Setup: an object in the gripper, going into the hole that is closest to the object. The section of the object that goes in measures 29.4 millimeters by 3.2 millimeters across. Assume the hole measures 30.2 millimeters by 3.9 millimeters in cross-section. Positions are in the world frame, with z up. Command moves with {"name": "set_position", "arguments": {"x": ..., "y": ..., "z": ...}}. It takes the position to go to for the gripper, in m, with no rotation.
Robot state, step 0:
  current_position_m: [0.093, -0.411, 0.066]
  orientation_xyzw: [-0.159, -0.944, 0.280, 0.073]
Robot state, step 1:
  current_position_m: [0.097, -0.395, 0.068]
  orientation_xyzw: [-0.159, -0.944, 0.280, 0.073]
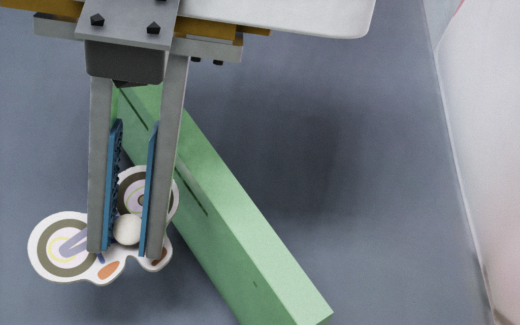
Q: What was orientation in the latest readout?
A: [-0.159, -0.944, 0.280, 0.073]
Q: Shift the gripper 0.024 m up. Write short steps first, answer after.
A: Now at [0.097, -0.395, 0.068]
Move by [0.000, 0.000, 0.024]
x: 0.097 + 0.000 = 0.097
y: -0.395 + 0.000 = -0.395
z: 0.068 + 0.024 = 0.092
So: {"name": "set_position", "arguments": {"x": 0.097, "y": -0.395, "z": 0.092}}
